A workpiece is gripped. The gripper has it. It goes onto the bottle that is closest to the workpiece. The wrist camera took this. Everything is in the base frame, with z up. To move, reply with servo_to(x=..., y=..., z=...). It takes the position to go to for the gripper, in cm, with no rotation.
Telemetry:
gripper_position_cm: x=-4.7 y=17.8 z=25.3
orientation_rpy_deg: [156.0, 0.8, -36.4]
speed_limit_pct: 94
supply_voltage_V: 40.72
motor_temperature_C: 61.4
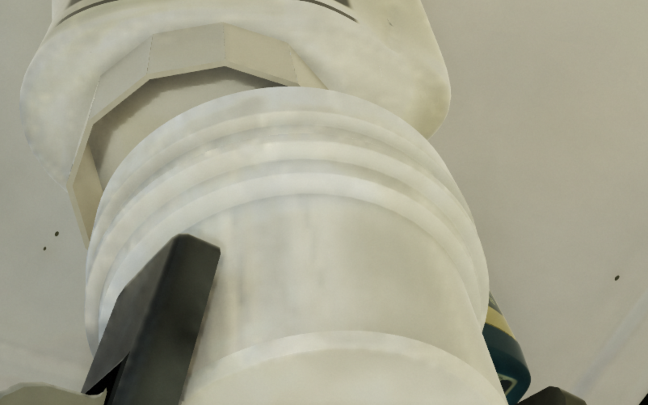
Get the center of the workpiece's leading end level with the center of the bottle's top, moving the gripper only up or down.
servo_to(x=-4.7, y=17.8, z=22.7)
